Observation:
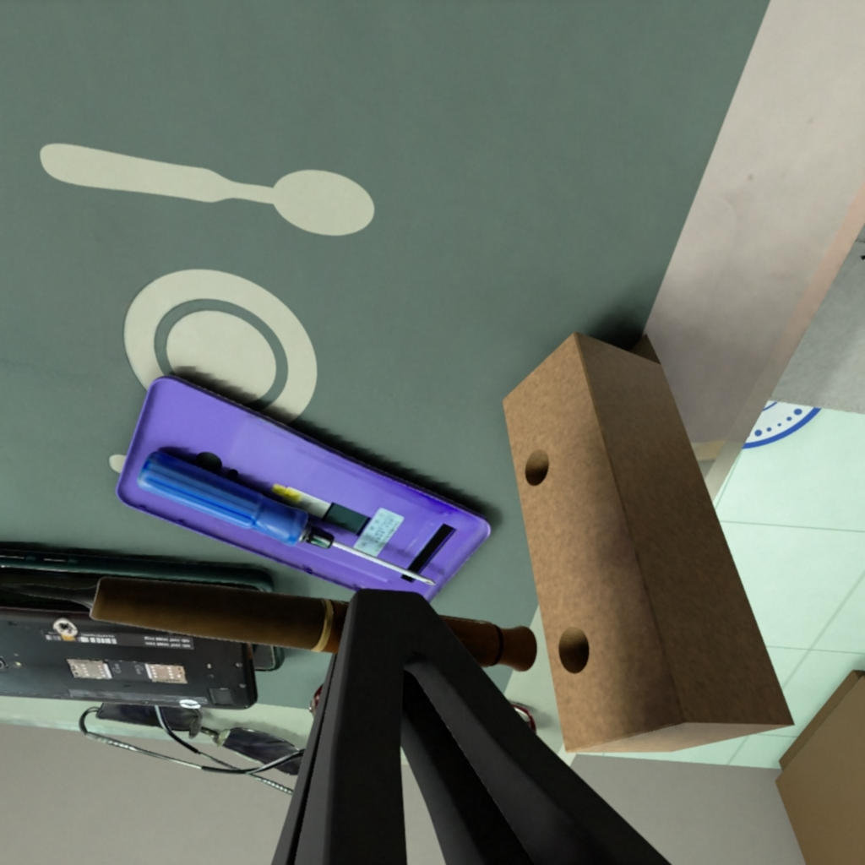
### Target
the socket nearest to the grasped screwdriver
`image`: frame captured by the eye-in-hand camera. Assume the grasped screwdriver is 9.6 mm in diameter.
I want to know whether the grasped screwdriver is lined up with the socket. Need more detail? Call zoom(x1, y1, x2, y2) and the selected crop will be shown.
zoom(420, 510, 680, 770)
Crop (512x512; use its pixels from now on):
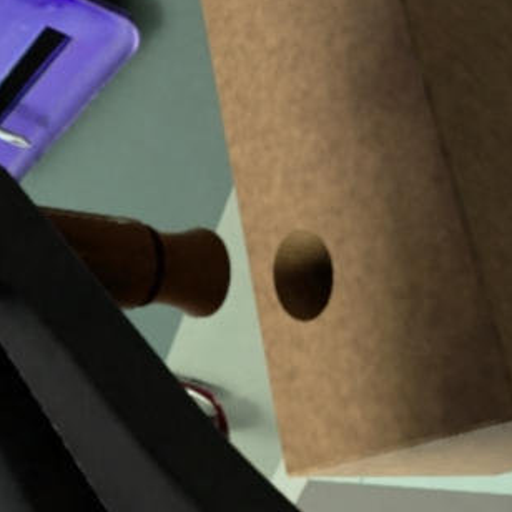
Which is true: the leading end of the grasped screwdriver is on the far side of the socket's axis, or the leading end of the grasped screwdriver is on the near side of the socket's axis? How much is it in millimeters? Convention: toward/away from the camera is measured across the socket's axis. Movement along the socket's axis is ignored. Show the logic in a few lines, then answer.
Leading end at (206, 273), socket at (302, 274)
Gap along the axis ≈ 22.5 mm
Pushed straight in, it lands at (356, 286)
Its miss has a component of 54.6 px to the near side
Scale that way ≈ 5.81 px/mm
Offset = 54.6 / 5.81 = 9.4 mm
Answer: Near side, 9.4 mm
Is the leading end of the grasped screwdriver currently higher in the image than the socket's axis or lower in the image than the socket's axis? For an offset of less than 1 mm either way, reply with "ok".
ok
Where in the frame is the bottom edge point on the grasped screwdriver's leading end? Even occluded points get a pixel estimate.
(204, 319)
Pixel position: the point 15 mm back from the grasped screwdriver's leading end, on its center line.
(94, 259)
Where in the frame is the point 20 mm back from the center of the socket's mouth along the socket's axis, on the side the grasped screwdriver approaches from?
(174, 263)
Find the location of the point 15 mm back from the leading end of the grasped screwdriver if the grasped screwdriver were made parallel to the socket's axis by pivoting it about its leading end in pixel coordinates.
(93, 263)
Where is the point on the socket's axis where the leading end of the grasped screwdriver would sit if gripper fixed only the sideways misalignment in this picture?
(156, 261)
